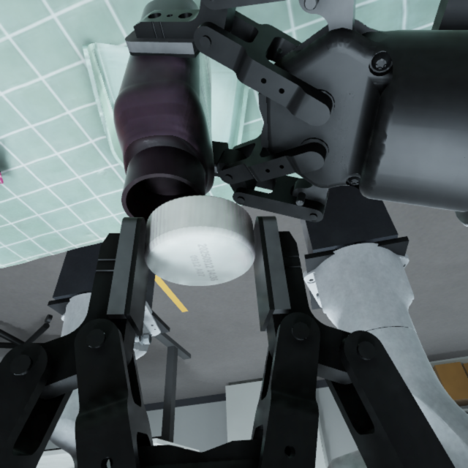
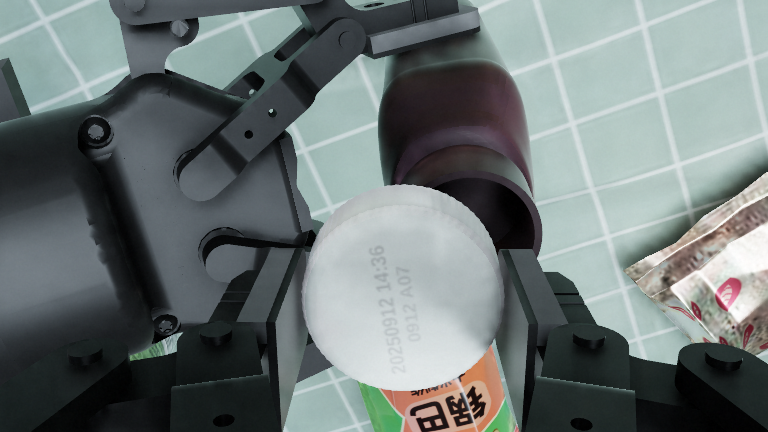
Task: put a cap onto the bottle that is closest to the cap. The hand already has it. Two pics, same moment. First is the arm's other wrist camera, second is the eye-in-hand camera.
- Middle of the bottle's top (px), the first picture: (164, 205)
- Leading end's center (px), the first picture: (200, 228)
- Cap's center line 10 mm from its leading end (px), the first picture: (200, 250)
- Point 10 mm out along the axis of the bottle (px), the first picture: (162, 223)
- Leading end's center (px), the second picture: (403, 274)
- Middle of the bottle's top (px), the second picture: (468, 238)
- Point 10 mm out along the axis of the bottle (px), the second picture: (472, 259)
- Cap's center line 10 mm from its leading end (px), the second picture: (402, 294)
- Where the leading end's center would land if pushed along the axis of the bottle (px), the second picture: (402, 244)
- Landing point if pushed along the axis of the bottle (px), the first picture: (200, 202)

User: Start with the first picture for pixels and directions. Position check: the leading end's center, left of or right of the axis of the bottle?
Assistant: Right

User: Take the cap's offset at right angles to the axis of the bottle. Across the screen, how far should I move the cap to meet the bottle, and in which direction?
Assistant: 15 mm to the left
